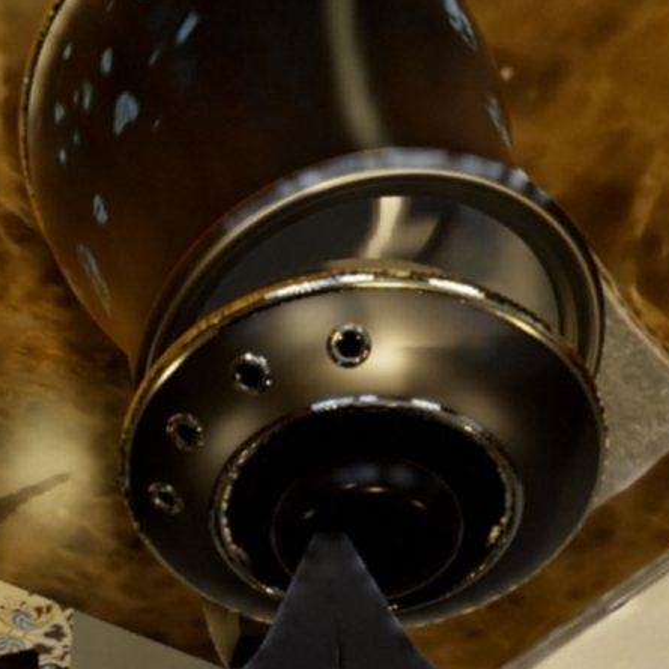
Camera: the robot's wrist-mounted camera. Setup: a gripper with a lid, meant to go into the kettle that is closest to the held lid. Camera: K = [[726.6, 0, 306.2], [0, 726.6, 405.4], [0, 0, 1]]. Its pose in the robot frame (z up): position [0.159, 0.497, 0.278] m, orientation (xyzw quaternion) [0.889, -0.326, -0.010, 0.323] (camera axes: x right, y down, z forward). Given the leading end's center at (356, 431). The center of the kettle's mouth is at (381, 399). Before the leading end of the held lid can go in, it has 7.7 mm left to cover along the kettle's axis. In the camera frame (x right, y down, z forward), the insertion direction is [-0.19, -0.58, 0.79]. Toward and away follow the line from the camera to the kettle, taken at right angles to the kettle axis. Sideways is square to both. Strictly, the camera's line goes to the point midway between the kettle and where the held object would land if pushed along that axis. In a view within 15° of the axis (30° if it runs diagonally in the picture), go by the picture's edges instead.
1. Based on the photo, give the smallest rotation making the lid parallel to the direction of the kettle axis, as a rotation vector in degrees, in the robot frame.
[5, 9, 0]

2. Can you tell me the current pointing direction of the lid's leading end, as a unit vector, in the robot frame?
[0.16, -0.08, -0.98]

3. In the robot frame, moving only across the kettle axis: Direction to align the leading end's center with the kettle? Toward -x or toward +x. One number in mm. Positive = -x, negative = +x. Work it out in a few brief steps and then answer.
Move to the right ≈ 6.8 mm, along [0.97, -0.26, 0.00]
Move further from the camera ≈ 1.8 mm, along [-0.26, -0.97, 0.00]
x: 6.8 × 0.97 + 1.8 × -0.26 = 6.1 mm
Final answer: -6.1

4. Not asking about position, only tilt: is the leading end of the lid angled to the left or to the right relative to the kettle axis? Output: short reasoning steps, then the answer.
Leading end at (356, 431)
20 mm back along its center line: (364, 512)
If it were straight, that would be at (387, 508)
The difference has a component of 22.4 px to the left
At about 6.27 px/mm, that's 22.4 / 6.27 = 3.6 mm
Its rear end leans asin(3.6 / 20) = 10° that way, so its leading end points to the right
Final answer: Right

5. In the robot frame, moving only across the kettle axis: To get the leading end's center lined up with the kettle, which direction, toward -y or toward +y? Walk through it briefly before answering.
Move to the right ≈ 6.8 mm, along [0.97, -0.26, 0.00]
Move further from the camera ≈ 1.8 mm, along [-0.26, -0.97, 0.00]
y: 6.8 × -0.26 + 1.8 × -0.97 = -3.5 mm
Final answer: -y

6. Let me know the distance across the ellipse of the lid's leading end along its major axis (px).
392 px

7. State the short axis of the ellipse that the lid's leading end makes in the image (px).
301 px

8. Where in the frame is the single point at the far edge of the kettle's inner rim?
(437, 533)

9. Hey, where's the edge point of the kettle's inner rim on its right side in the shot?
(591, 307)

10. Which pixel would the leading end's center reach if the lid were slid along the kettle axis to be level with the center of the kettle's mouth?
(346, 407)
